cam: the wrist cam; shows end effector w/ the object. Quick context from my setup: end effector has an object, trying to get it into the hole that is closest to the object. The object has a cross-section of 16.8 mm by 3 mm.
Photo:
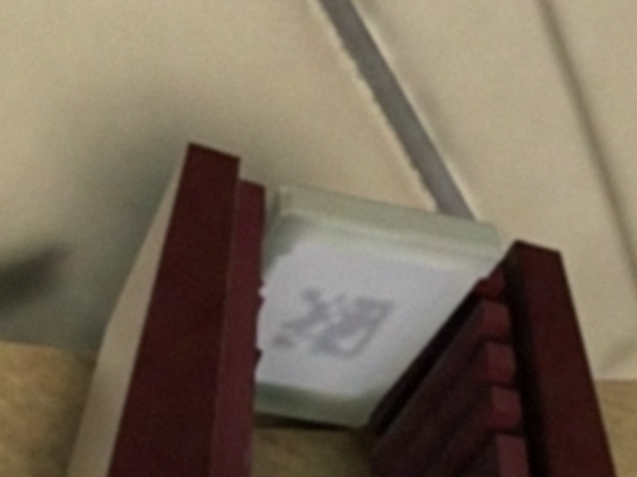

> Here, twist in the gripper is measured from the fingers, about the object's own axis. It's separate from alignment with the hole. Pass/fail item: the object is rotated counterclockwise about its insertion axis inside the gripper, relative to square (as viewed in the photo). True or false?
True
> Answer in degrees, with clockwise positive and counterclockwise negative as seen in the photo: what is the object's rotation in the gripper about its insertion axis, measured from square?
-6°
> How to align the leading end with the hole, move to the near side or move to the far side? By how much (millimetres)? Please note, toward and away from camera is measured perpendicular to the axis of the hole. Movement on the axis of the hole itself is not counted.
far side, 0.6 mm
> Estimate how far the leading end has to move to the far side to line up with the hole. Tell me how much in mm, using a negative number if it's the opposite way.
0.6
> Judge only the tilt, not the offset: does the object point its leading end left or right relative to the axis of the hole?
left
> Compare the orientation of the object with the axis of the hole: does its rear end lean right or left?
right
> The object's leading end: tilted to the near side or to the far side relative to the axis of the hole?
far side
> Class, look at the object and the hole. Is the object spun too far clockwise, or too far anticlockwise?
clockwise
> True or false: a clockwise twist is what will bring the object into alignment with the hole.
False
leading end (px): [269, 401]
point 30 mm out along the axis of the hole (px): [377, 139]
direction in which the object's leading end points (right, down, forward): [-0.36, 0.75, 0.56]
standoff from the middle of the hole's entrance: 2.1 mm
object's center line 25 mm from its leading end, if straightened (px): [363, 175]
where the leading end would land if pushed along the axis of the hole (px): [262, 417]
